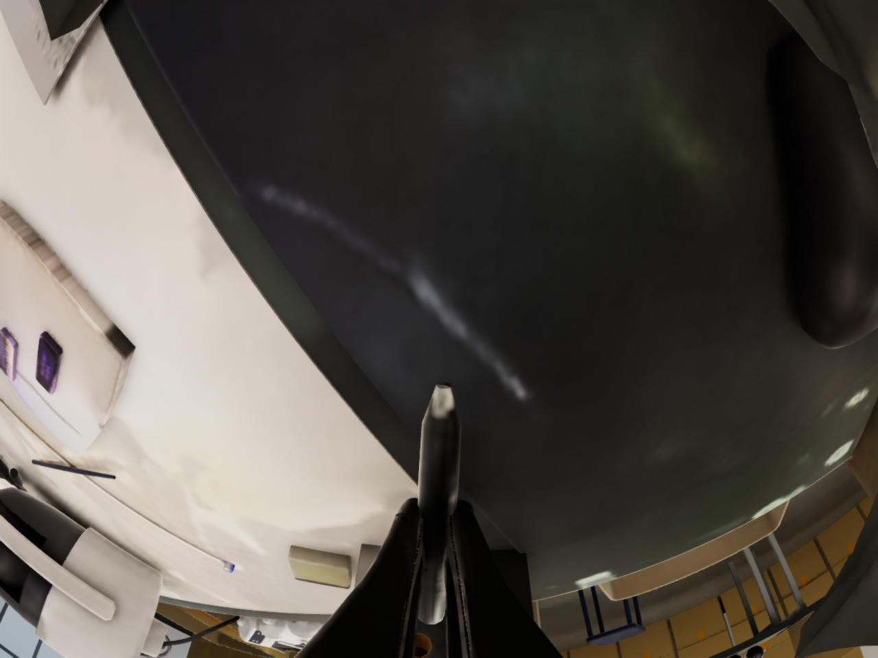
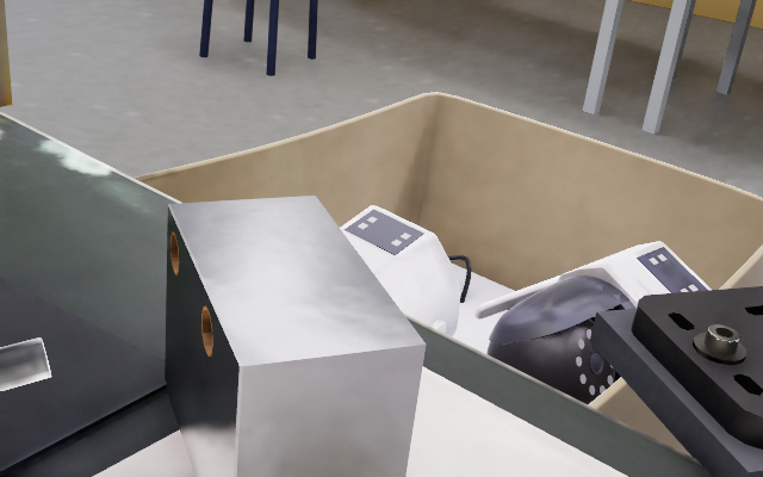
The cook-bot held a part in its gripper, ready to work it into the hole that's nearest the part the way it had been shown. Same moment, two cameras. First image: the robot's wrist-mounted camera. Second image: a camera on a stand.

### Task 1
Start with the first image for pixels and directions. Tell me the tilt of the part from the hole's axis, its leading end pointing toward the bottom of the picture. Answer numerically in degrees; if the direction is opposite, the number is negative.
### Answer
11
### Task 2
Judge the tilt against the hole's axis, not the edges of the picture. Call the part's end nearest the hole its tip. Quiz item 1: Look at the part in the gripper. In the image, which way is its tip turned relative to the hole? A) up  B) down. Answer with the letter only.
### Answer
B
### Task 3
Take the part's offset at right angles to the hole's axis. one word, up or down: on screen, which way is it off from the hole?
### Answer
up
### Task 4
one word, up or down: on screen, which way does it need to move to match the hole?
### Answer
down
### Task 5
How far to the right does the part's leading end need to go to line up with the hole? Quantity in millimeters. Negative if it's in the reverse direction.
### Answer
-4.3
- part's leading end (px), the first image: (430, 613)
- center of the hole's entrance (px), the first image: (417, 645)
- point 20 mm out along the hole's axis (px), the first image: (417, 635)
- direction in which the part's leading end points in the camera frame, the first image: [-0.04, 0.94, 0.34]
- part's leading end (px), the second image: (46, 357)
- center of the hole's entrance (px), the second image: (207, 331)
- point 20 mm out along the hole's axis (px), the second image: (119, 340)
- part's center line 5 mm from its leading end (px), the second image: (23, 363)
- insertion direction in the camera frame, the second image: [0.93, -0.07, 0.37]
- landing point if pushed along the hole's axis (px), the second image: (202, 340)
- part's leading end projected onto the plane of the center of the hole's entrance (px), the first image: (427, 635)
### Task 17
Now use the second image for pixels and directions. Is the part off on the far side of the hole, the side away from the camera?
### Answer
Yes
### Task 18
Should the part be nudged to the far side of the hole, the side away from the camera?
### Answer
No
